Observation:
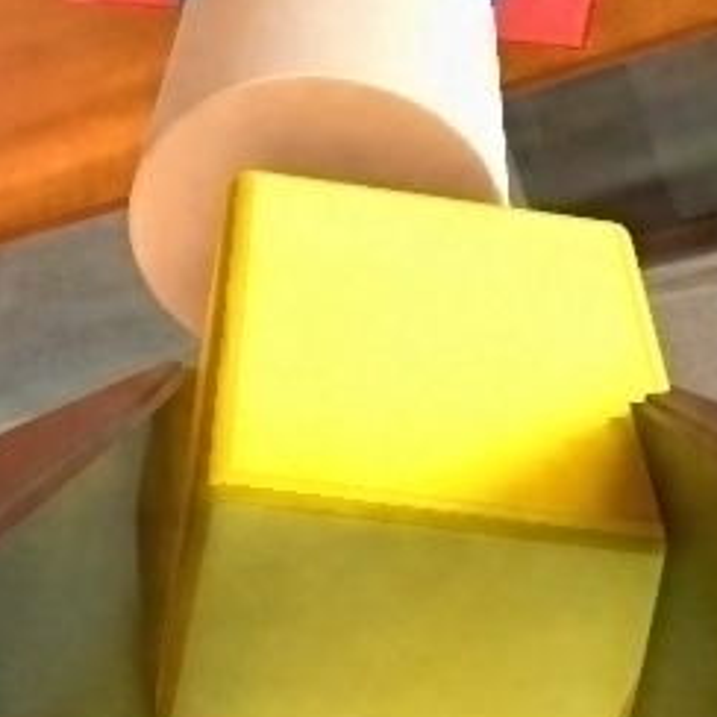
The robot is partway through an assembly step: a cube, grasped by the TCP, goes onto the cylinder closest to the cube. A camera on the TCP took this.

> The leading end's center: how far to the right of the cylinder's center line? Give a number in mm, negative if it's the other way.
6.1
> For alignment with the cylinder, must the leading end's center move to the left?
yes
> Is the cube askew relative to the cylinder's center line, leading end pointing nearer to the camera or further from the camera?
nearer
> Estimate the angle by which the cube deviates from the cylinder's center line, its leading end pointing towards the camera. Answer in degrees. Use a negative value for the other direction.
2
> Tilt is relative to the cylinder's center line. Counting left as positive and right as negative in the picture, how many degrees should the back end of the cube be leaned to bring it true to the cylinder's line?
2°
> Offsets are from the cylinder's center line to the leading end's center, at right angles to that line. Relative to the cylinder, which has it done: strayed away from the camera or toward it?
away
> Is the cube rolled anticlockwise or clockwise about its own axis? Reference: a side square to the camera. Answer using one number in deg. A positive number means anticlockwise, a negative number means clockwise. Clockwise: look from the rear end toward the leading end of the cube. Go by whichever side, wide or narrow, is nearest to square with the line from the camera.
-12
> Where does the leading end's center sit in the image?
[393, 347]
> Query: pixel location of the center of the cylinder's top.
[318, 239]
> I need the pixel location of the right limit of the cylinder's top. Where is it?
[512, 251]
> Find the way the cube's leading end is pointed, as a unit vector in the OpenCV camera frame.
[0.00, -0.59, 0.80]
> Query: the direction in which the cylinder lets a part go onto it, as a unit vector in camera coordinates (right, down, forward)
[0.03, -0.56, 0.82]
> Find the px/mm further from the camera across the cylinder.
10.6
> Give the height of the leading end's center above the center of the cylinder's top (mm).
3.4 mm
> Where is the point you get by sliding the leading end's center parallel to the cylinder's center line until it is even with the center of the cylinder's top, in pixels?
[394, 317]
